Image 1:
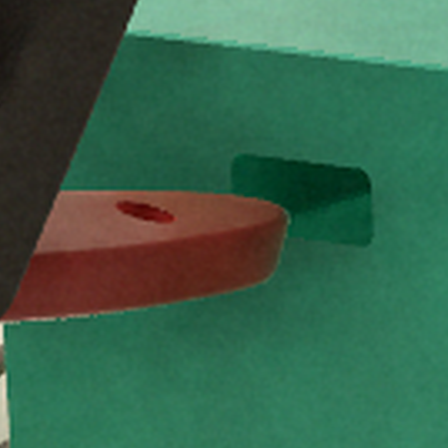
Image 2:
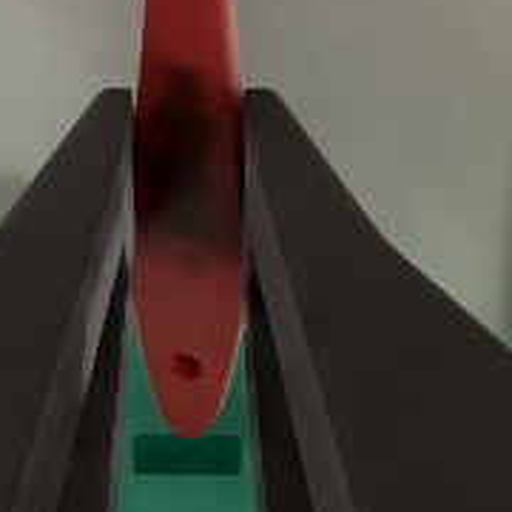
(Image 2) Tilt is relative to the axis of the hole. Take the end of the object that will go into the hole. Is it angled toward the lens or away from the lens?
Away from the lens
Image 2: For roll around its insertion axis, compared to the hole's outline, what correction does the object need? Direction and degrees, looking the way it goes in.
Counterclockwise 14°
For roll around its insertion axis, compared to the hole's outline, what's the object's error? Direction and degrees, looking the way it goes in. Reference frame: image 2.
Clockwise 14°
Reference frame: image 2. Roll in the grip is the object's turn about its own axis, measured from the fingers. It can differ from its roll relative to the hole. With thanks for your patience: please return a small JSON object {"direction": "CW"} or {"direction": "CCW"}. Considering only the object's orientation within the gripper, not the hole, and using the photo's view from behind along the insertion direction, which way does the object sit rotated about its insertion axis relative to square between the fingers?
{"direction": "CW"}
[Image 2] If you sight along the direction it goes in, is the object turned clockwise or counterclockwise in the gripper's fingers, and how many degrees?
Clockwise, 14 degrees
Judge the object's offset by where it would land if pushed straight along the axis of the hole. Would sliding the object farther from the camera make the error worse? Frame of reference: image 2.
Yes
